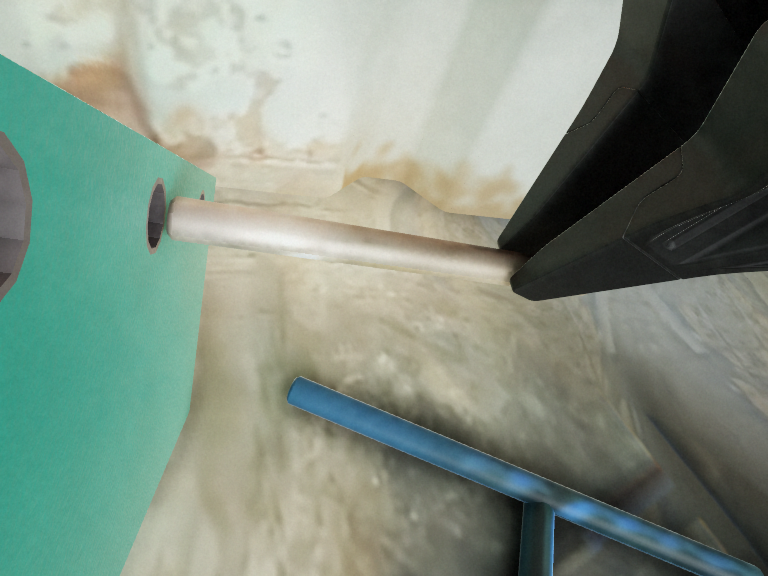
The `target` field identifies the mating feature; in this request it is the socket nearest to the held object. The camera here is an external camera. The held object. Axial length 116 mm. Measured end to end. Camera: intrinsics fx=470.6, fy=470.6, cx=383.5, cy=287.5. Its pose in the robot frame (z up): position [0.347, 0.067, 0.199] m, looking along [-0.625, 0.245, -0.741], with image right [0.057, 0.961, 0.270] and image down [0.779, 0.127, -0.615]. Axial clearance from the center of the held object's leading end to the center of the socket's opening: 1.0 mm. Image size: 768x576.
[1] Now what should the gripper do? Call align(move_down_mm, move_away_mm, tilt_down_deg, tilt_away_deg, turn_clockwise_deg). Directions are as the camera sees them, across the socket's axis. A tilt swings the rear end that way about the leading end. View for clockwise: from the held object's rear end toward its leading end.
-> align(0.2, -7.2, 0, -4, 0)
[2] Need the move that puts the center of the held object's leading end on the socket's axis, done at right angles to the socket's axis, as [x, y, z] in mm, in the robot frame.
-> [5.3, 0.0, 5.0]
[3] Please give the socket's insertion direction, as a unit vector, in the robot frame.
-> [0.00, -1.00, 0.00]
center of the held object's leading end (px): (169, 217)
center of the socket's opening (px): (156, 216)
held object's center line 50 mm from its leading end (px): (380, 248)
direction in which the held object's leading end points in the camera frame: [-0.94, -0.12, -0.32]
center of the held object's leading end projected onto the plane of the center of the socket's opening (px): (164, 216)
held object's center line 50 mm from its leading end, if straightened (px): (384, 249)
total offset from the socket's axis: 7 mm
